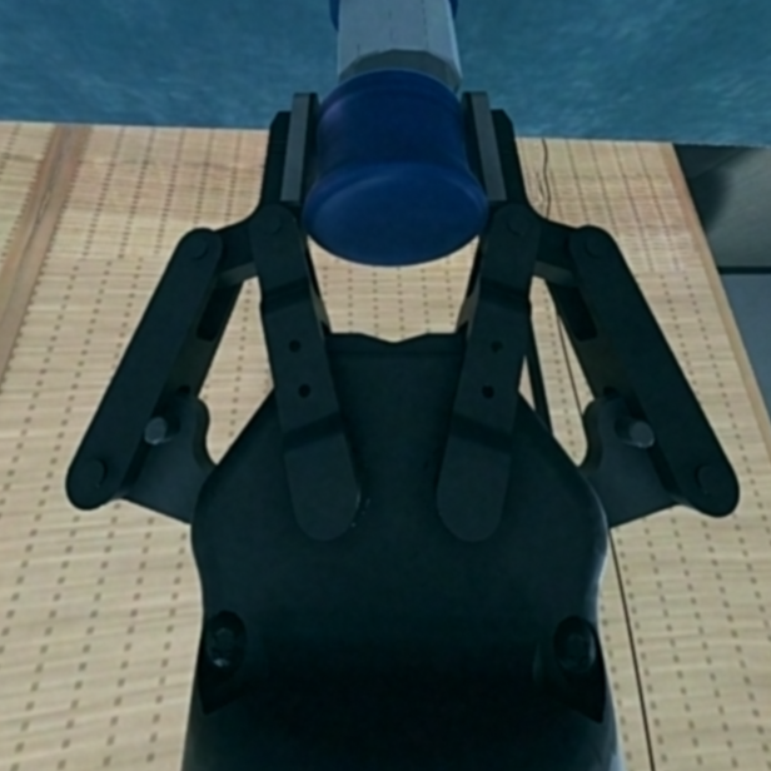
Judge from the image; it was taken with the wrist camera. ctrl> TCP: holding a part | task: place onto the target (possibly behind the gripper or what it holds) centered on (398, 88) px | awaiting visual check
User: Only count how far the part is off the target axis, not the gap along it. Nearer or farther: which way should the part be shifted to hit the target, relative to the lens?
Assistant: Nearer
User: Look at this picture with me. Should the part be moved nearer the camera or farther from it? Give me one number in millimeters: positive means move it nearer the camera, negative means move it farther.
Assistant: +4 mm
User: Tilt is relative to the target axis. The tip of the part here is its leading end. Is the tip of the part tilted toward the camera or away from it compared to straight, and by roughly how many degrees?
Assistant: Away from the camera, 11°
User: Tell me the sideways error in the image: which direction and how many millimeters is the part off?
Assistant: Left, 4 mm
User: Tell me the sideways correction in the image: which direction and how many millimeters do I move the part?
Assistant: Right, 4 mm
